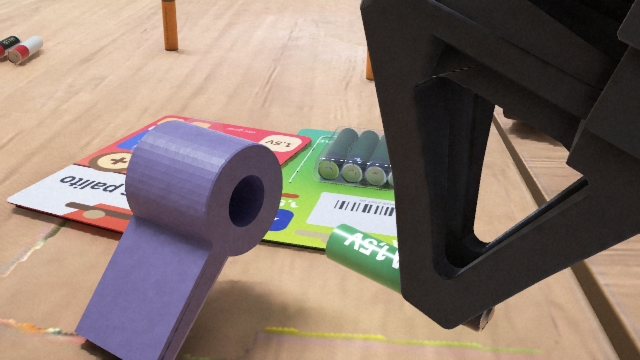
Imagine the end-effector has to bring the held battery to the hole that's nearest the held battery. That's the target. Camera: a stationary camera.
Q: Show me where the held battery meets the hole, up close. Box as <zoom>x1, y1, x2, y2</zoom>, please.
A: <zoom>170, 50, 460, 340</zoom>
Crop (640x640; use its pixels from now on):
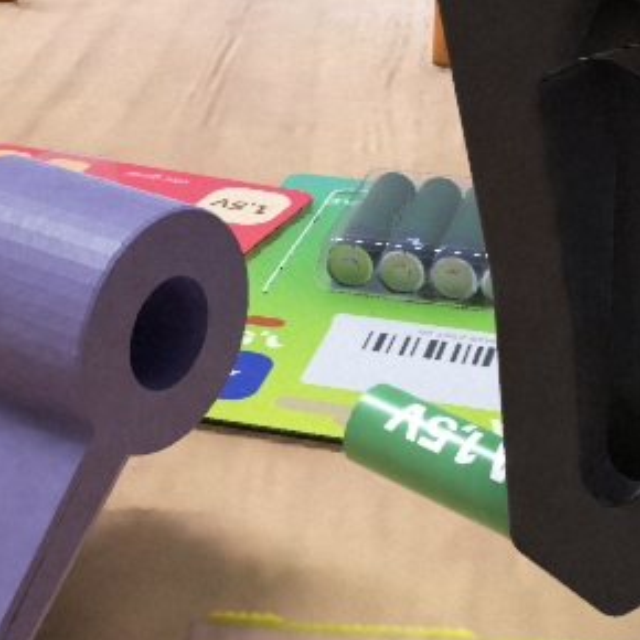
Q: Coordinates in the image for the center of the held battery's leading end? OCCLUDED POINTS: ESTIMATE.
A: (365, 421)
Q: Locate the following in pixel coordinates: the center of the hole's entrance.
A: (170, 333)
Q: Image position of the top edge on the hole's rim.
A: (190, 276)
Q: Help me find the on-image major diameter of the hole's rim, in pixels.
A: 120
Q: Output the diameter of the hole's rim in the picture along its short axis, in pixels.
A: 72
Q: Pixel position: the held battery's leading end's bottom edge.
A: (347, 460)
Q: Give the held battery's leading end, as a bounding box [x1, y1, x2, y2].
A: [340, 381, 389, 460]
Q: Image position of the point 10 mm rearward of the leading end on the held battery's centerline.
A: (436, 454)
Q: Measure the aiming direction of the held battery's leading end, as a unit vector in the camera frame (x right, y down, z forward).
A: [-0.81, -0.35, 0.47]
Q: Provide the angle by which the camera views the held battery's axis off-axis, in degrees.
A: 65
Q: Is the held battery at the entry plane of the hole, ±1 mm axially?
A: no
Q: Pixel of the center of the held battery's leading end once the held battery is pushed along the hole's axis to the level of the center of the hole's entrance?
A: (146, 342)
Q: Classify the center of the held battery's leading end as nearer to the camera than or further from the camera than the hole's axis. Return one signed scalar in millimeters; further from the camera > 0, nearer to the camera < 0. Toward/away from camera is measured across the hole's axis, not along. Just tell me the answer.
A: -4.1
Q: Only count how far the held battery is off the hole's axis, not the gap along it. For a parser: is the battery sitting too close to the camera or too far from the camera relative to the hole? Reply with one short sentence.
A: It is too close to the camera.
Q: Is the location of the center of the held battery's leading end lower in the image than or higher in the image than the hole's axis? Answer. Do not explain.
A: lower
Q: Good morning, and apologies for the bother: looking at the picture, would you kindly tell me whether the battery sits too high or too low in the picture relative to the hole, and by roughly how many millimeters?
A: Too low, by 2.2 mm
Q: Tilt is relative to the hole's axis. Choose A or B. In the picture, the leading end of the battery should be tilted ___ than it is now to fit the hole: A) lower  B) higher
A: A
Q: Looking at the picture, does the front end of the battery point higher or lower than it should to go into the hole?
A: higher
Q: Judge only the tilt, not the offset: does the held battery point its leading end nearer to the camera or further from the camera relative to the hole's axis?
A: nearer
